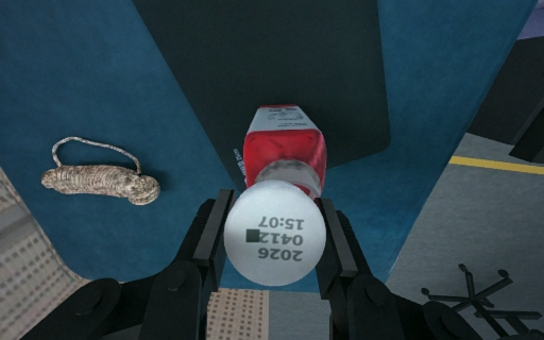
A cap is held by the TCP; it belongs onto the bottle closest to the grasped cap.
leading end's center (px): [273, 222]
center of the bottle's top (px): [289, 208]
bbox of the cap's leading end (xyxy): [230, 180, 315, 264]
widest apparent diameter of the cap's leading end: 86 px
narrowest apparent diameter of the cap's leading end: 84 px
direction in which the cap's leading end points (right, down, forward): [-0.04, -0.04, 1.00]
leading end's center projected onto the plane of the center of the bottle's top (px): [273, 208]
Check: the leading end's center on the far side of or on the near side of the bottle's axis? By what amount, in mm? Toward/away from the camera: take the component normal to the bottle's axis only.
near side, 0.9 mm
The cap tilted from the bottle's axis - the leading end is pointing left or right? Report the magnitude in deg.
left, 4.2 degrees
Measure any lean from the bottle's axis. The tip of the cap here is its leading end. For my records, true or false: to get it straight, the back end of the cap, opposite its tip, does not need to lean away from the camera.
False
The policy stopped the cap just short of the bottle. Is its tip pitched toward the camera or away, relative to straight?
Its tip is pitched away from the camera.
